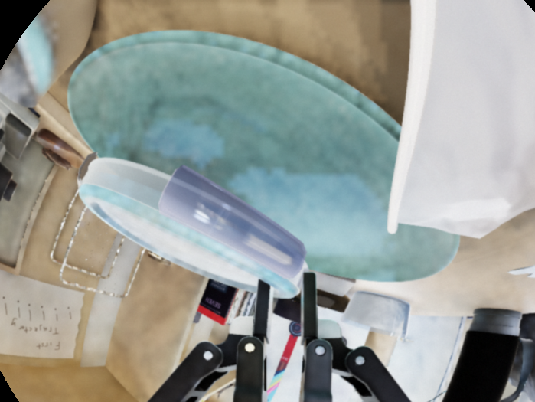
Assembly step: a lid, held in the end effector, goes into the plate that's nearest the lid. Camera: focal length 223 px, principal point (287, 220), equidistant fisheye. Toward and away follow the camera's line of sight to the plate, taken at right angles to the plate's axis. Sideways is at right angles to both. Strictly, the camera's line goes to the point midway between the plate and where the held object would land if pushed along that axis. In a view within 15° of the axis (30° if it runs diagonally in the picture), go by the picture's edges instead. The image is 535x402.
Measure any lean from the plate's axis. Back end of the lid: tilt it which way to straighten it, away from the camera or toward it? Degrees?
Away from the camera, 8°
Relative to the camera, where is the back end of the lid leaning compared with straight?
Toward the camera
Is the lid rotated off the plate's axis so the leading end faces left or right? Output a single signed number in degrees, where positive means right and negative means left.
-1
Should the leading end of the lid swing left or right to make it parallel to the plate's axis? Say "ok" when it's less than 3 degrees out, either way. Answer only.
ok
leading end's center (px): (191, 230)
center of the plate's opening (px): (239, 221)
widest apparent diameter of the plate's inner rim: 403 px
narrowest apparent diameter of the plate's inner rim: 175 px
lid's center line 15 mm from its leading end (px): (183, 249)
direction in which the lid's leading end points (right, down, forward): [0.28, -0.86, 0.42]
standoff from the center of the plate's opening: 19.8 mm
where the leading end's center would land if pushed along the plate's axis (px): (203, 205)
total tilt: 8 degrees
